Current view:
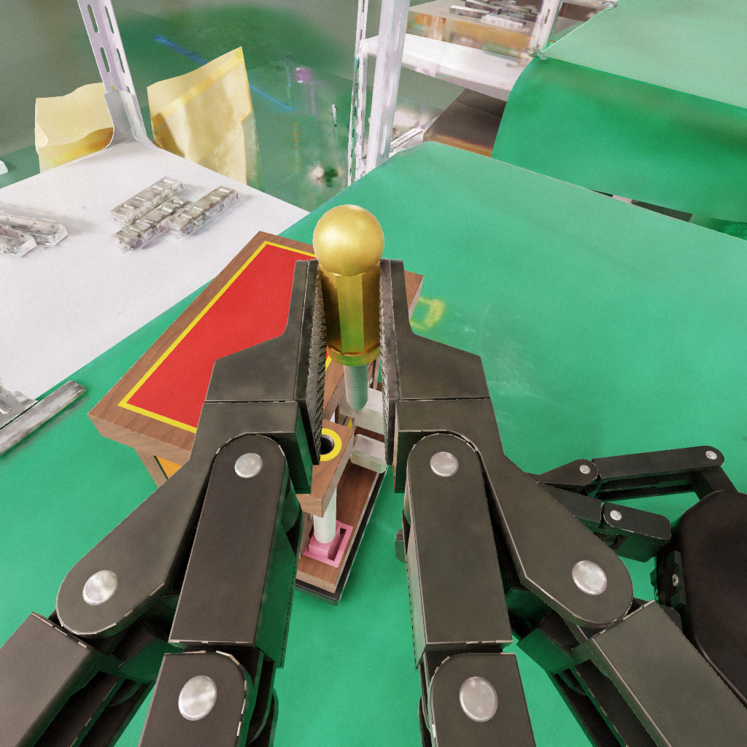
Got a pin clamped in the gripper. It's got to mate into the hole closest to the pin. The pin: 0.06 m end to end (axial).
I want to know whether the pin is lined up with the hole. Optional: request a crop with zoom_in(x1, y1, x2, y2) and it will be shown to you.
zoom_in(310, 320, 510, 520)
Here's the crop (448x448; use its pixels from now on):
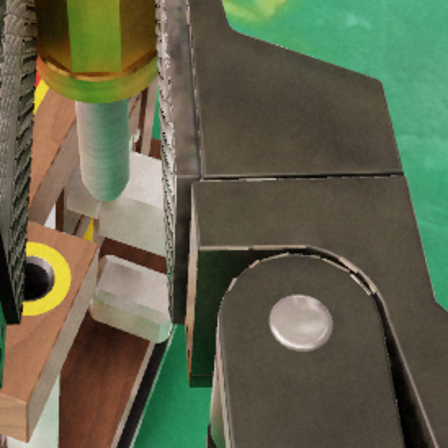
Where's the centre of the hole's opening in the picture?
x=28, y=278
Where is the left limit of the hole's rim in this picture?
x=4, y=277
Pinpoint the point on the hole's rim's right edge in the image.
x=52, y=278
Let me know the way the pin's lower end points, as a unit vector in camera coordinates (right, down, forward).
[0.01, 0.65, 0.76]
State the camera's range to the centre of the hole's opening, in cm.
16.2 cm
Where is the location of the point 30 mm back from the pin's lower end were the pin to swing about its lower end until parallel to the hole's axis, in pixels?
x=120, y=18
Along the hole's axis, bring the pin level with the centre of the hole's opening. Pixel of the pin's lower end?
x=96, y=318
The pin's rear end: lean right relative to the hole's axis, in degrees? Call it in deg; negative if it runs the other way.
-5
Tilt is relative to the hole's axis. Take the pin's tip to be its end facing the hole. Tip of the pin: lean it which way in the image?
Left
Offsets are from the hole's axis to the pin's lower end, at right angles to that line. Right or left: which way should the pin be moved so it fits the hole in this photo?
left
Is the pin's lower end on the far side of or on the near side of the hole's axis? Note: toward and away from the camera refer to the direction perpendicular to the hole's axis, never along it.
Near side
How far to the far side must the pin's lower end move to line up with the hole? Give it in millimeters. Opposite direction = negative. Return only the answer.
6.8
